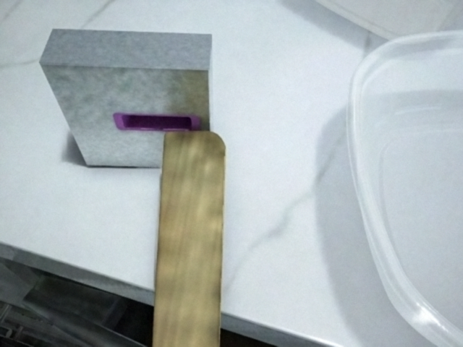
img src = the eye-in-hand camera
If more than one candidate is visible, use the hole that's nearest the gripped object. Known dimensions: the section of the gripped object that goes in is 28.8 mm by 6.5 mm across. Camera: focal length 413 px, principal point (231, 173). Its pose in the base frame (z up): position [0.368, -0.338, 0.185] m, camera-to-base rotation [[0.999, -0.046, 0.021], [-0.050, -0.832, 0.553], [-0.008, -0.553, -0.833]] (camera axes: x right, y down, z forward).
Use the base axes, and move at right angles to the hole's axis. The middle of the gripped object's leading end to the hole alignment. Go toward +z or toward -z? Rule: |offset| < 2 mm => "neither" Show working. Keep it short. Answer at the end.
Move to the right ≈ -18.6 mm, along [0.98, -0.07, -0.19]
Move away from the viewer ≈ -1.5 mm, along [-0.19, 0.01, -0.98]
z: -18.6 × -0.19 + -1.5 × -0.98 = 5.0 mm
Answer: +z
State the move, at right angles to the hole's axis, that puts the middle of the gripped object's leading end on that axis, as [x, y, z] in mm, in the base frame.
[-18.0, 1.3, 5.0]
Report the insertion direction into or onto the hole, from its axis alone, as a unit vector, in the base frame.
[0.07, 1.00, 0.00]
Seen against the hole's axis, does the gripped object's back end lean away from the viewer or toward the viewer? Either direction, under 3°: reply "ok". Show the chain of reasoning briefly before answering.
Leading end at (196, 133)
50 mm back along its center line: (189, 232)
If it were straight, that would be at (188, 228)
The difference has a component of 3.5 px away from the viewer
At about 1.07 px/mm, that's 3.5 / 1.07 = 3.3 mm
Its back end leans asin(3.3 / 50) = 4° that way, so its leading end points toward the viewer
Answer: away
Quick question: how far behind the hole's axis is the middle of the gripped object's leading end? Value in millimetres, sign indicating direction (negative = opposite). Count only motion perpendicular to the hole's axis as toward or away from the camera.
1.5
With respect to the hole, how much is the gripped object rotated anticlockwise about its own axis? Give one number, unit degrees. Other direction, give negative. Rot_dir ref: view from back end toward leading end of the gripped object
-4
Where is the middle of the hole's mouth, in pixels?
(157, 122)
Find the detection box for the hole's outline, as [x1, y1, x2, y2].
[120, 114, 192, 130]
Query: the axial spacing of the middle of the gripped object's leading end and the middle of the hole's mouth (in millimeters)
1.8
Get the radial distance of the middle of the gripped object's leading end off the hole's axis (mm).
18.7
